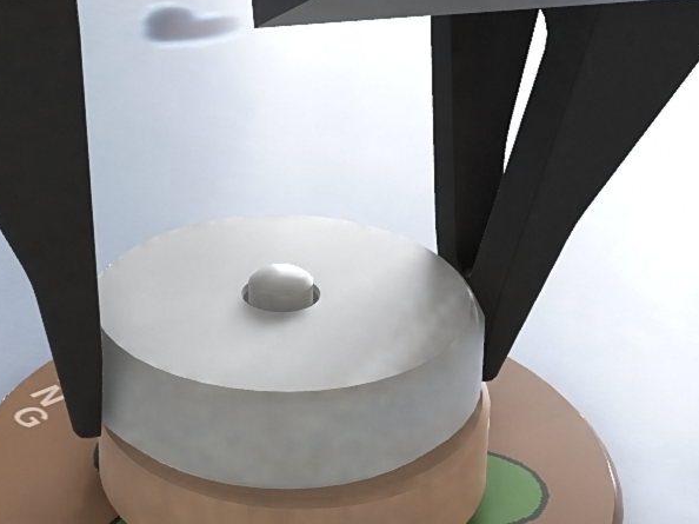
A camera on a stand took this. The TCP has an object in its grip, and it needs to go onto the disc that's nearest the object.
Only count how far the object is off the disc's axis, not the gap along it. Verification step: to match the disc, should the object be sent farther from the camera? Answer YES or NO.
YES
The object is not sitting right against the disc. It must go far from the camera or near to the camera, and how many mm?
Far from the camera, by 1.9 mm.
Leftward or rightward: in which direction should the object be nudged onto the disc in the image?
Rightward
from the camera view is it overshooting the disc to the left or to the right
to the left
